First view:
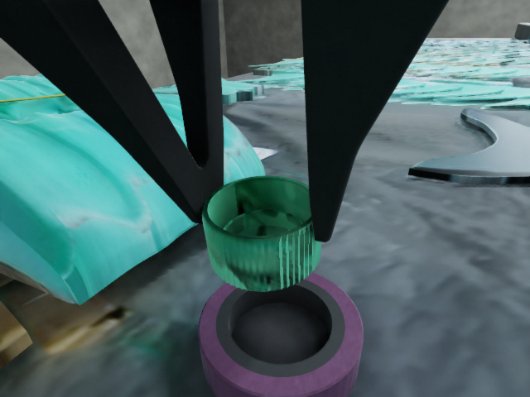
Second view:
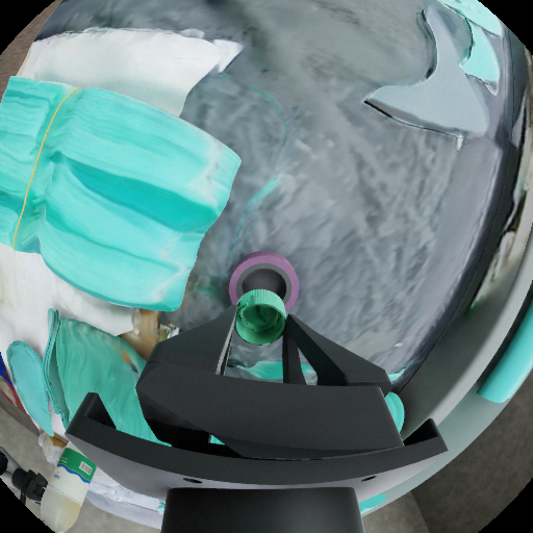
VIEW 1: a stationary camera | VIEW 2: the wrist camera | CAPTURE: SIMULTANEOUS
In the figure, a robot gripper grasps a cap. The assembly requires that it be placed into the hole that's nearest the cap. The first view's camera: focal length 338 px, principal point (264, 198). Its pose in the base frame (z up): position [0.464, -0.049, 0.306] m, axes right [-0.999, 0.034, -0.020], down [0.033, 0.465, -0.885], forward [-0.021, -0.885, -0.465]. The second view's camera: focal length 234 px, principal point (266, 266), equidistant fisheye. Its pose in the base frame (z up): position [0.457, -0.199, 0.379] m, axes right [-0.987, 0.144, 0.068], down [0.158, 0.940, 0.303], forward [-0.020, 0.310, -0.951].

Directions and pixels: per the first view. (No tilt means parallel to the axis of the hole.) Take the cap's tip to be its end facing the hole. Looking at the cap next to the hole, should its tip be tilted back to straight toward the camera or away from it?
Its tip should be tilted back toward the camera.
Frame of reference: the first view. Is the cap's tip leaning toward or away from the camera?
It's leaning away from the camera.
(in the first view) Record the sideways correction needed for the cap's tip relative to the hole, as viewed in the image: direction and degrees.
Left, 2°
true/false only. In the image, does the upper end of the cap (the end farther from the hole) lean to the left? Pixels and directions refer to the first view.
true
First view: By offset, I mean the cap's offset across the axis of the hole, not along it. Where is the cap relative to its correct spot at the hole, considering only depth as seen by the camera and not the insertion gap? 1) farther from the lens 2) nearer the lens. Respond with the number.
2
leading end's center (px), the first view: (265, 252)
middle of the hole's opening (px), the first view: (279, 317)
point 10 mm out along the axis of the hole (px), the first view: (279, 295)
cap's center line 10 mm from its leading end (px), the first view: (263, 224)
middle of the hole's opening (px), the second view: (264, 290)
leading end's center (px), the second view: (260, 310)
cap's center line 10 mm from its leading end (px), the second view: (260, 318)
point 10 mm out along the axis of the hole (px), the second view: (264, 295)
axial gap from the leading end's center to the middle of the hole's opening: 27.8 mm
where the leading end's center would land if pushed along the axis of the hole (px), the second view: (258, 292)
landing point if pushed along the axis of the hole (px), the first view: (266, 321)
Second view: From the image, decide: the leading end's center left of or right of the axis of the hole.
left
